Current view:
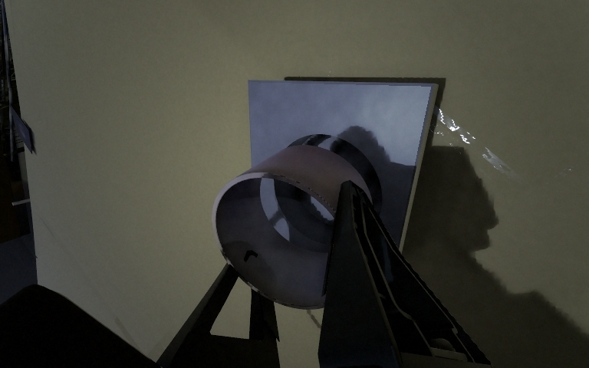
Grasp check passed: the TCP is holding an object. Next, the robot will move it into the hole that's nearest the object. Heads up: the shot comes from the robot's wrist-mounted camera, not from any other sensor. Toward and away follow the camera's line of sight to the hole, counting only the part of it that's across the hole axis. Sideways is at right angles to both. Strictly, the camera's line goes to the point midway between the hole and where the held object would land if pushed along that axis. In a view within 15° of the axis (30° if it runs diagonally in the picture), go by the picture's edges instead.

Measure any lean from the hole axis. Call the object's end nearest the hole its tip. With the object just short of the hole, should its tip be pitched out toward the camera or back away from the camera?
Out toward the camera
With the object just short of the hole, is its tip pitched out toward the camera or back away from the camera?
Back away from the camera
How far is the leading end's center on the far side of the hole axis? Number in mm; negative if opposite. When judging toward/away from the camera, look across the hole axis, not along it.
4
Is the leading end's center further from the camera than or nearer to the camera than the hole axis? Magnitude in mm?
Further, 4 mm
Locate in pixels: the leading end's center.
[309, 204]
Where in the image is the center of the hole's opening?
[321, 193]
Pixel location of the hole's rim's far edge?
[287, 220]
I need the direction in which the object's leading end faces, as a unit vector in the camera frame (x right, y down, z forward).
[0.41, -0.39, 0.83]
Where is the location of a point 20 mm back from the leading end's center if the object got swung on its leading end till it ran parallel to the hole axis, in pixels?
[294, 217]
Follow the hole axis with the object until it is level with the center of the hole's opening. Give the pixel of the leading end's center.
[318, 197]
